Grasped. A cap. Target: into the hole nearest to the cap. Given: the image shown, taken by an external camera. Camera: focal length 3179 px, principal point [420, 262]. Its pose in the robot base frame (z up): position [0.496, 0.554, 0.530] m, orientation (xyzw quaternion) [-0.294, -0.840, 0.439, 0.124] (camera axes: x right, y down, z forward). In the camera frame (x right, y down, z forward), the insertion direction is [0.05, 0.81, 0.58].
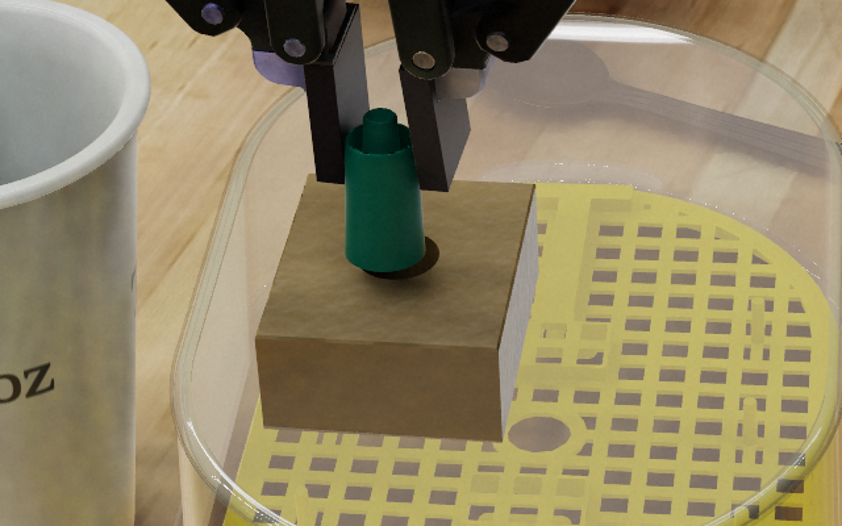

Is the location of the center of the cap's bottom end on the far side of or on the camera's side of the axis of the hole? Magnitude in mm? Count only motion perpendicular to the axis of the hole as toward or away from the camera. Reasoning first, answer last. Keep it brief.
Bottom at [385, 251], hole at [397, 255]
Gap along the axis ≈ 6.9 mm
Pushed straight in, it lands at [386, 275]
Its miss has a component of 19.6 px towards the camera
Scale that way ≈ 2.49 px/mm
Offset = 19.6 / 2.49 = 7.9 mm
Answer: Camera's side, 7.9 mm
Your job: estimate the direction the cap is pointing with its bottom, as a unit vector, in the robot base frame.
[0.07, 0.05, -1.00]
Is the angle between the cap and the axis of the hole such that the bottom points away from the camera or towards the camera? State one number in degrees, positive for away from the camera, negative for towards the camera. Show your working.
If it were straight, the cap would be seen about 54° from end-on
It's seen about 59° from end-on
Its upper end leans 59 - 54 = 5° away from the camera, so its bottom points towards the camera
Answer: -5
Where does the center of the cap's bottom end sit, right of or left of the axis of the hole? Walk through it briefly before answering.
Bottom at [385, 251], hole at [397, 255]
Gap along the axis ≈ 6.9 mm
Pushed straight in, it lands at [386, 275]
Its miss has a component of 12.1 px left
Scale that way ≈ 4.27 px/mm
Offset = 12.1 / 4.27 = 2.8 mm
Answer: Left
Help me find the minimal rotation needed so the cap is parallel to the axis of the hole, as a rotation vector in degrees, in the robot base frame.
[-3, 4, 0]
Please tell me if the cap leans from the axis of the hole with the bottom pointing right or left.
Left
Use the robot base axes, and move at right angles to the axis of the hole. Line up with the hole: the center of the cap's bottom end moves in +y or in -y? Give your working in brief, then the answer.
Move right ≈ 2.8 mm, along [-0.83, 0.56, 0.00]
Move away from the camera ≈ 7.9 mm, along [-0.56, -0.83, 0.00]
y: 2.8 × 0.56 + 7.9 × -0.83 = -5.0 mm
Answer: -y
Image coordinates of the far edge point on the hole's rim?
[395, 231]
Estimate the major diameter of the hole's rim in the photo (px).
83 px
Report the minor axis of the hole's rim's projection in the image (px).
48 px
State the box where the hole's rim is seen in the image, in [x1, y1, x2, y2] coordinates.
[356, 231, 439, 279]
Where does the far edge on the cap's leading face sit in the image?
[383, 230]
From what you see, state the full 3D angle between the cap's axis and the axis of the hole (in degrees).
5°
